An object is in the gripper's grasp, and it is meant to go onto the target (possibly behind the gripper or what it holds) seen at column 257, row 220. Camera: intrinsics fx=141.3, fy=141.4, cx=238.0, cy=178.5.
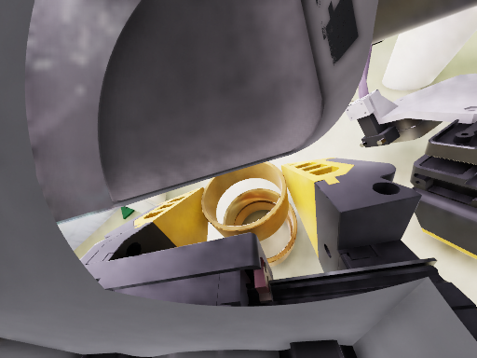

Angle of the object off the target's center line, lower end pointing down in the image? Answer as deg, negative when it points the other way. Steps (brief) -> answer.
Lower end at [248, 204]
20 mm back along its center line: [241, 190]
If it were straight, that would be at [242, 194]
The difference has a component of 3.9 px up in the image
At about 1.12 px/mm, that's 3.9 / 1.12 = 3.5 mm
Its tail end leans asin(3.5 / 20) = 10° that way, so its lower end points down in the image
=> 10

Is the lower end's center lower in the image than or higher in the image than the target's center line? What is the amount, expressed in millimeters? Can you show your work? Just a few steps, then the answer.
Lower end at [248, 204], target at [257, 220]
Gap along the axis ≈ 12.9 mm
Pushed straight on, it lands at [251, 209]
Its miss has a component of 11.8 px up in the image
Scale that way ≈ 1.03 px/mm
Offset = 11.8 / 1.03 = 11.5 mm
=> 11.5 mm higher

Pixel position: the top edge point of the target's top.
[254, 188]

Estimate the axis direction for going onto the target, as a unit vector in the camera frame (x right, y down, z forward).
[0.30, 0.53, 0.79]

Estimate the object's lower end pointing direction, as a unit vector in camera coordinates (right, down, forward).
[0.31, 0.66, 0.68]
